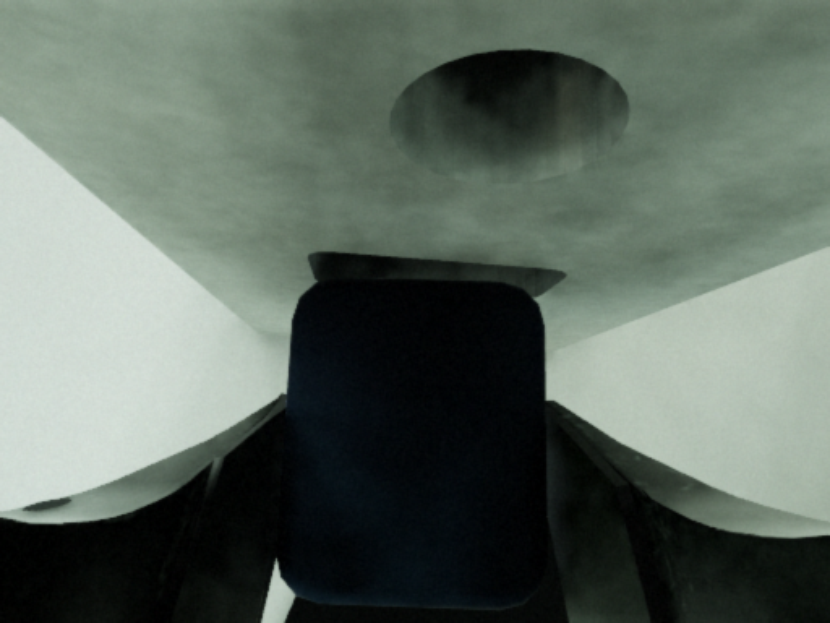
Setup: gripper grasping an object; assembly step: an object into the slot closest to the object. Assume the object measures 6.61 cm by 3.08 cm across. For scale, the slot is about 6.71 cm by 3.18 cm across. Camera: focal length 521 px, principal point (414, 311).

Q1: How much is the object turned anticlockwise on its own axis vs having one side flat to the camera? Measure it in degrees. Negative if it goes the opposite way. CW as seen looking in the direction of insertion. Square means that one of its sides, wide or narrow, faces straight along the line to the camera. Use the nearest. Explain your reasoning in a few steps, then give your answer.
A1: Across its leading end, its midline runs from (325, 283) to (513, 289)
Square to the camera, that would run from (325, 283) to (513, 289)
So it's rolled about 0°
So: 0

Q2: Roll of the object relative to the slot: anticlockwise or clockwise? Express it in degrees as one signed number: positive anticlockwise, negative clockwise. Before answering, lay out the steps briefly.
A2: Across its leading end, its midline runs from (325, 283) to (513, 289)
Matched to the slot, that would run from (324, 281) to (511, 291)
So it's rolled about 6° anticlockwise
So: 6

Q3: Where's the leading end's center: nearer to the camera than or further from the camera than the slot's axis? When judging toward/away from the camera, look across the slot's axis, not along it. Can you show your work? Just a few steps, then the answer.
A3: Leading end at (419, 286), slot at (434, 278)
Gap along the axis ≈ 1.6 mm
Pushed straight in, it lands at (419, 281)
Its miss has a component of 3.7 px further from the camera
Scale that way ≈ 0.99 px/mm
Offset = 3.7 / 0.99 = 3.7 mm
So: Further

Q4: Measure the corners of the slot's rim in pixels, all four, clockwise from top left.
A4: (304, 249), (574, 270), (534, 300), (316, 284)

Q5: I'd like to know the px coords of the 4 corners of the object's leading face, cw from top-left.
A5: (316, 272), (523, 278), (506, 298), (332, 293)

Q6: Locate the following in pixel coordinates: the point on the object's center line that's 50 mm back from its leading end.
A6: (413, 470)

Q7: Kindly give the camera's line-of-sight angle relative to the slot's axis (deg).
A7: 74°

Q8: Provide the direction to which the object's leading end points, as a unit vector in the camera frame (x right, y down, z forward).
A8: [0.03, -0.99, 0.17]

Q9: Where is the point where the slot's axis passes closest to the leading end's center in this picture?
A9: (433, 283)
